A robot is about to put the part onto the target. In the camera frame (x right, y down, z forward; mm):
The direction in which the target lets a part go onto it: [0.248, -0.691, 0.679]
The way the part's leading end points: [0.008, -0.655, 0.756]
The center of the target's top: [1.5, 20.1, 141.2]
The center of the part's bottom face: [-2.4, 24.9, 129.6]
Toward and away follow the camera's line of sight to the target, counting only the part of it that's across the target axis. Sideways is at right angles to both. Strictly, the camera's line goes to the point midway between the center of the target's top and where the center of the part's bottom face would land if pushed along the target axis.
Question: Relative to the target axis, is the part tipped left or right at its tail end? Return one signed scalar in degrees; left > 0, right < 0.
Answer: -13

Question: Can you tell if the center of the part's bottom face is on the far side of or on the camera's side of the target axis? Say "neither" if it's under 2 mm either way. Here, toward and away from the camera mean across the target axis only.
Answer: Camera's side

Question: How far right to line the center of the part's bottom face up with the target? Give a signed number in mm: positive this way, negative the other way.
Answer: 2

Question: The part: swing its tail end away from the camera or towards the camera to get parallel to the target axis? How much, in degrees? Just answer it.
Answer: Away, 7°
